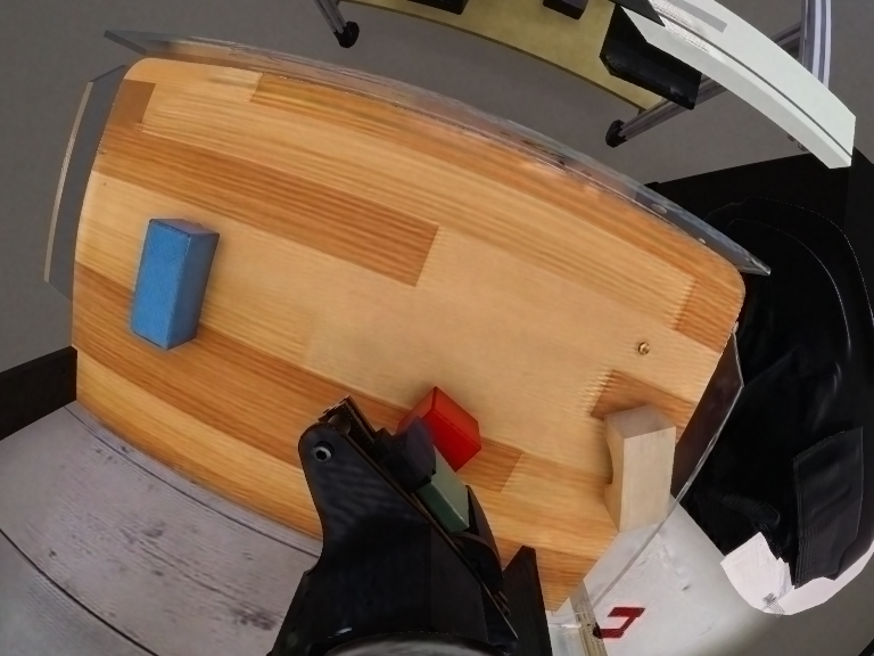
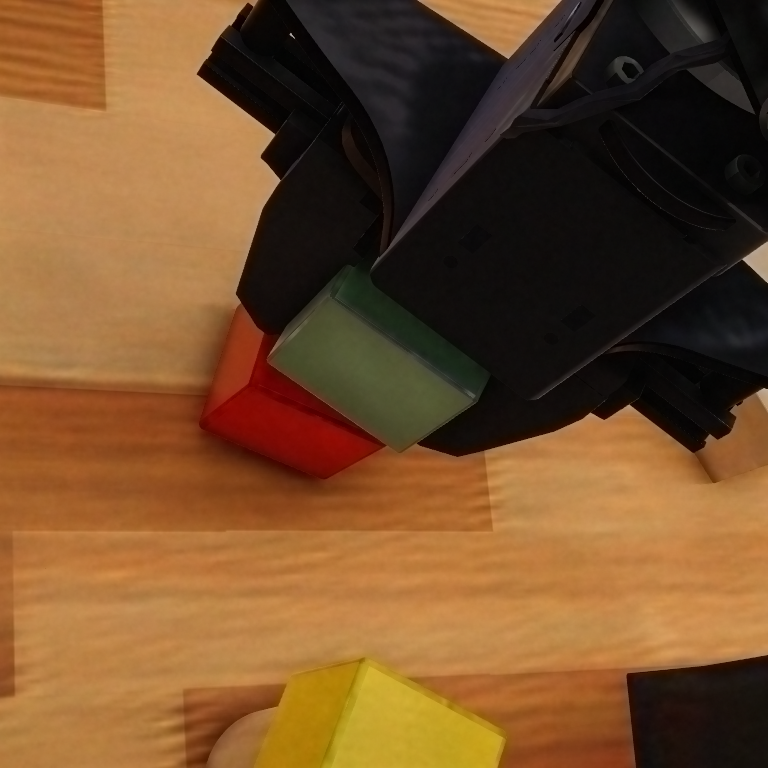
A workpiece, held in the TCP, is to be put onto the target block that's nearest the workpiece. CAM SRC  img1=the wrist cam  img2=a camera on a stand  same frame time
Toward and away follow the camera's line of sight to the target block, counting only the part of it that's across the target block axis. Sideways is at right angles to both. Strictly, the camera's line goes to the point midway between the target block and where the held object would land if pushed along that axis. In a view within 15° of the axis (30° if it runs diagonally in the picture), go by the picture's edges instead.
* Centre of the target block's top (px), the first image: (436, 450)
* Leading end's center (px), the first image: (419, 480)
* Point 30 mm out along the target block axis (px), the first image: (433, 487)
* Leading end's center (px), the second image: (367, 347)
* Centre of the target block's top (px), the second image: (340, 350)
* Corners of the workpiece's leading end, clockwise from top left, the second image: (336, 242), (463, 334), (400, 456), (263, 361)
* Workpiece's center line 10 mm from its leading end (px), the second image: (391, 326)
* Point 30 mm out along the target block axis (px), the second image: (413, 297)
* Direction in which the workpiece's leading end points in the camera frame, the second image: [-0.43, 0.34, 0.84]
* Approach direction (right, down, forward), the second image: [-0.45, 0.28, 0.85]
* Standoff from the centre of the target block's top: 19.4 mm
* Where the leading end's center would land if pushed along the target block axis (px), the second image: (322, 378)
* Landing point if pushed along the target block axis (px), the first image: (422, 457)

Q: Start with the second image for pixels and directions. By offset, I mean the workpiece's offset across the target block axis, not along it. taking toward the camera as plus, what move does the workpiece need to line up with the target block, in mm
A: -6.9 mm

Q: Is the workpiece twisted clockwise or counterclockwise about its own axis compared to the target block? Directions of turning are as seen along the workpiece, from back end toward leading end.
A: Clockwise

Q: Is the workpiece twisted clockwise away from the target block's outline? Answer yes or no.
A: Yes

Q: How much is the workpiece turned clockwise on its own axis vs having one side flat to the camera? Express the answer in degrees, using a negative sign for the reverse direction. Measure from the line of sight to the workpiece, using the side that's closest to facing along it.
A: -16

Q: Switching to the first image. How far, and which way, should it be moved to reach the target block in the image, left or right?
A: 5.8 mm right

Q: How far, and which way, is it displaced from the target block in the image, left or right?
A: 5.8 mm left
